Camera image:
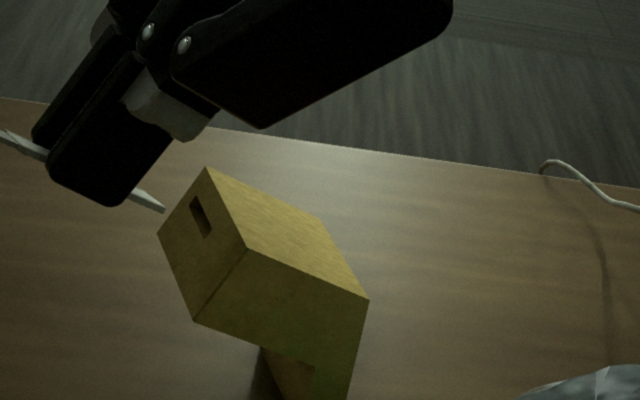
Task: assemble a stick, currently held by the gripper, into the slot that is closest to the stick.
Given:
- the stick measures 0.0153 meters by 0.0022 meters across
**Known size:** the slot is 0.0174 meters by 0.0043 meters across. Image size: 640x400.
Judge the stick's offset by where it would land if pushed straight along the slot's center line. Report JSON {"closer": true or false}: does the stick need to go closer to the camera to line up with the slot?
{"closer": false}
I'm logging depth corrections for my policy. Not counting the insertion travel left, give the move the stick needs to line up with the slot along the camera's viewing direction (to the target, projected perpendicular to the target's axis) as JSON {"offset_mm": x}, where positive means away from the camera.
{"offset_mm": 4.1}
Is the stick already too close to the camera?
Yes
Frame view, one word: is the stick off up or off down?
down
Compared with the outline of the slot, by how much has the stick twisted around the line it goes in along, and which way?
Anticlockwise, 17°.
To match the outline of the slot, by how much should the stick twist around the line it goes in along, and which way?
Clockwise, 17°.
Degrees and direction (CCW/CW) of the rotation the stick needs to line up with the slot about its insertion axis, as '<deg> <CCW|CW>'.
17 CW
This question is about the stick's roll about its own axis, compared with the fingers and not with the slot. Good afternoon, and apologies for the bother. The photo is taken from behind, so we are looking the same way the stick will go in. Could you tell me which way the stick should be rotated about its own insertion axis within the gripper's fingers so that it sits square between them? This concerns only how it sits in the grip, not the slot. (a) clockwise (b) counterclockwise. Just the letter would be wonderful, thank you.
a
